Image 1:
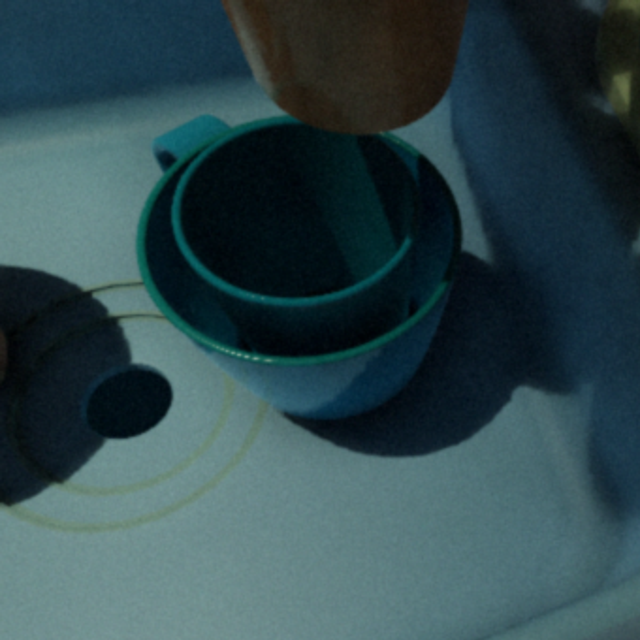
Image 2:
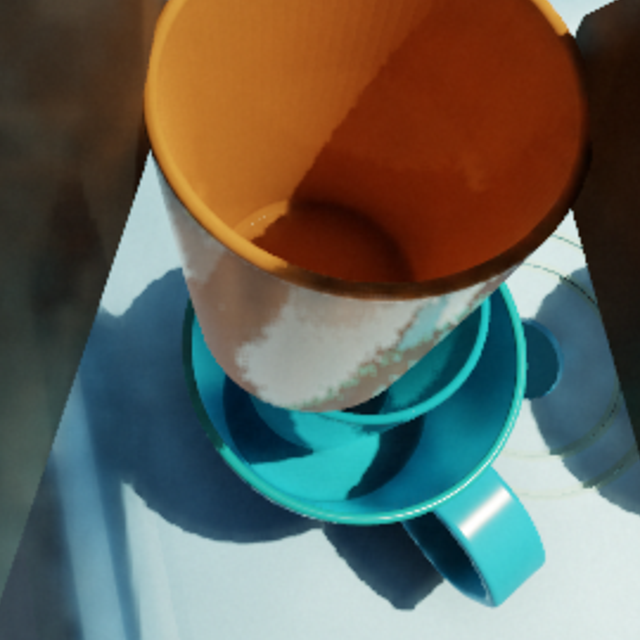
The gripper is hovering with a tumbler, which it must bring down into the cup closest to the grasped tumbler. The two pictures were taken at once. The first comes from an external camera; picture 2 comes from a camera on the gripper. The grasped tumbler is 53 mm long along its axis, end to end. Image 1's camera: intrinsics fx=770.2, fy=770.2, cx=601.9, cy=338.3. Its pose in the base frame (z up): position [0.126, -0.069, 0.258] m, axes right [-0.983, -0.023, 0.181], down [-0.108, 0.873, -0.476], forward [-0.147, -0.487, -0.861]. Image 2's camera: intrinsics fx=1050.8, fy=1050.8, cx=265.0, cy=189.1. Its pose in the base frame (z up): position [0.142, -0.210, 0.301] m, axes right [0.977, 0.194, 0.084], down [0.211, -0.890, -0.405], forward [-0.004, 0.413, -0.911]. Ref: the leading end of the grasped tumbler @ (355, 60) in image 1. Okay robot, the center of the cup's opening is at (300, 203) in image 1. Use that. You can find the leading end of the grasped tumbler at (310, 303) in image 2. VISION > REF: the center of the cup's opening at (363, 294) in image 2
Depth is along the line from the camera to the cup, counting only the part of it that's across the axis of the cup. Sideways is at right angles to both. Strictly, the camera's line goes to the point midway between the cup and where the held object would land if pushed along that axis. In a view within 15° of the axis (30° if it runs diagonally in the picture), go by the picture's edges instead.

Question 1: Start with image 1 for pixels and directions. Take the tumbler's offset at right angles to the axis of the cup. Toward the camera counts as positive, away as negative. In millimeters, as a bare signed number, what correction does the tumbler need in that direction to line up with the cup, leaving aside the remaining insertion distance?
7.9
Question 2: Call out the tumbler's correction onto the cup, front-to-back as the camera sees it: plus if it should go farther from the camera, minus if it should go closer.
-7.9 mm
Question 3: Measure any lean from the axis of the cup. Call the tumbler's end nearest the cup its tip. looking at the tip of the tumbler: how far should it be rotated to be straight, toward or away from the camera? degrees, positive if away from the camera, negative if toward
-4.0°
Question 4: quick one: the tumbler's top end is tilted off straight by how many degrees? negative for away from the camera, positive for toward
+4.0°
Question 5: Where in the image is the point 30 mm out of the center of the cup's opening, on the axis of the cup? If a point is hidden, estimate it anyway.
(267, 69)
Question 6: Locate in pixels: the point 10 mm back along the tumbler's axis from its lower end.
(350, 9)
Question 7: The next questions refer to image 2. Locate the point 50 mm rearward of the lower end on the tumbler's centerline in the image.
(366, 99)
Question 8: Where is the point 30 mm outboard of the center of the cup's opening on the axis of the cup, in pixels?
(401, 222)
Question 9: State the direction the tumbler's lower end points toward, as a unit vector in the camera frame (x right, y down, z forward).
[-0.07, 0.47, 0.88]
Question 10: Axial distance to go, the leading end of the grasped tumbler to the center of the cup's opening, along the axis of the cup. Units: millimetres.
23.6 mm
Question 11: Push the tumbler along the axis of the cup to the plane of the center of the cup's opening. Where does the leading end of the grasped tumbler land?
(291, 350)
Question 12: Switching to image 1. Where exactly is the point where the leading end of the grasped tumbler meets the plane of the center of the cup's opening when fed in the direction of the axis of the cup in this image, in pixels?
(367, 161)
